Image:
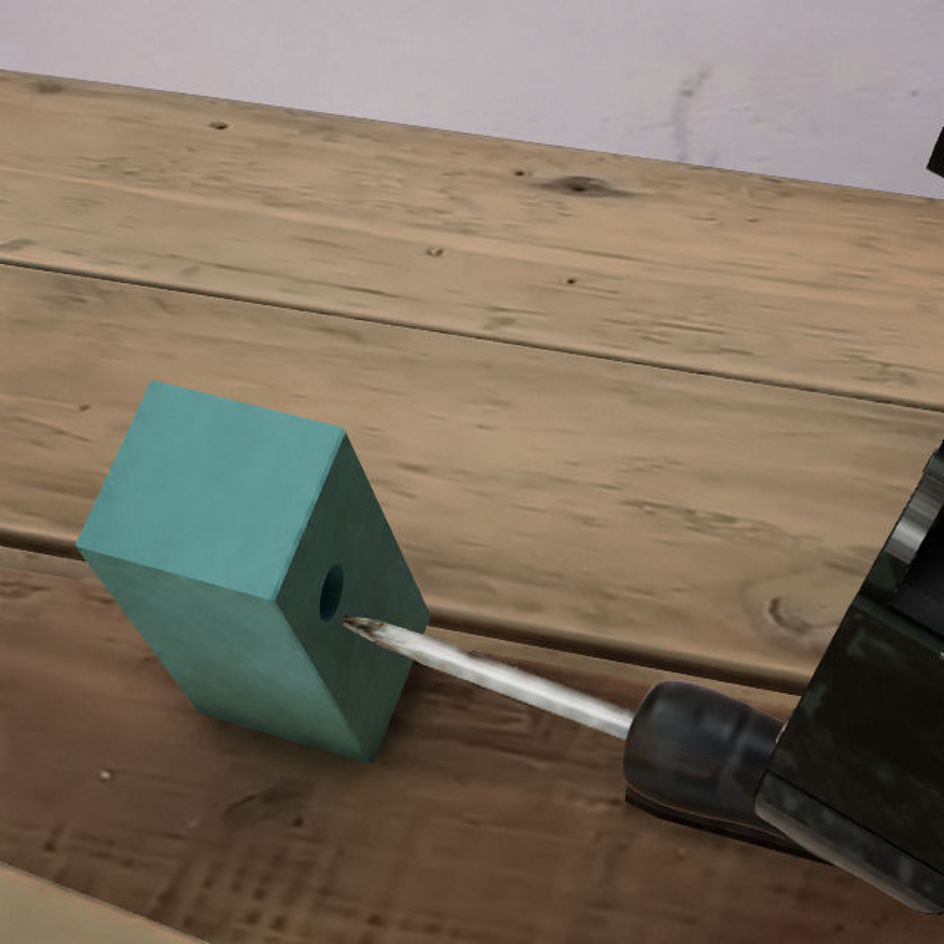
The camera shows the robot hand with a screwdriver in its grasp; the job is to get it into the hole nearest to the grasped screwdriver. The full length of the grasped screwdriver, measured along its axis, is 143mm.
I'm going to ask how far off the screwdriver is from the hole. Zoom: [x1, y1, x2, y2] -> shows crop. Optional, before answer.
[230, 460, 530, 760]
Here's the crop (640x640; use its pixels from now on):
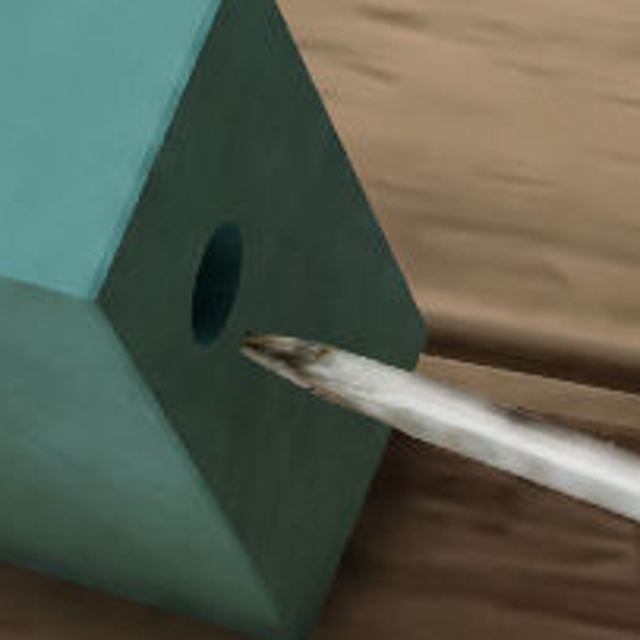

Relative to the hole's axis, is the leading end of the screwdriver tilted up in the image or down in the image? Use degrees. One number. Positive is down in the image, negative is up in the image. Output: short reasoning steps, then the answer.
Leading end at (243, 342)
20 mm back along its center line: (477, 429)
If it were straight, that would be at (490, 410)
The difference has a component of 21.8 px down in the image
At about 13.63 px/mm, that's 21.8 / 13.63 = 1.6 mm
Its tail end leans asin(1.6 / 20) = 5° that way, so its leading end points up in the image
Final answer: -5

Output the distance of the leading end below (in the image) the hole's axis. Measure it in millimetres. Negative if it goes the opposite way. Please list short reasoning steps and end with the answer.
Leading end at (243, 342), hole at (217, 283)
Gap along the axis ≈ 2.0 mm
Pushed straight in, it lands at (218, 335)
Its miss has a component of 49.0 px down in the image
Scale that way ≈ 13.41 px/mm
Offset = 49.0 / 13.41 = 3.7 mm
Final answer: +3.7

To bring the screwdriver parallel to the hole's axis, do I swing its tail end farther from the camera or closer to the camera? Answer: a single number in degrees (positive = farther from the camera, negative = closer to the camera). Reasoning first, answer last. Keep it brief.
Leading end at (243, 342)
20 mm back along its center line: (477, 429)
If it were straight, that would be at (490, 410)
The difference has a component of 5.4 px closer to the camera
At about 3.88 px/mm, that's 5.4 / 3.88 = 1.4 mm
Its tail end leans asin(1.4 / 20) = 4° that way, so its leading end points farther from the camera
Final answer: +4

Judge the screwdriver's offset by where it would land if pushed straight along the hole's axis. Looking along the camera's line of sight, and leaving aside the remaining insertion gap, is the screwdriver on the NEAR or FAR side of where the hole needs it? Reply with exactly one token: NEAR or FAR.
FAR

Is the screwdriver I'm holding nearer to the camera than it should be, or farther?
It's farther than it should be.
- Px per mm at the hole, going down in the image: 13.5
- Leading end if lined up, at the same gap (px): (241, 290)
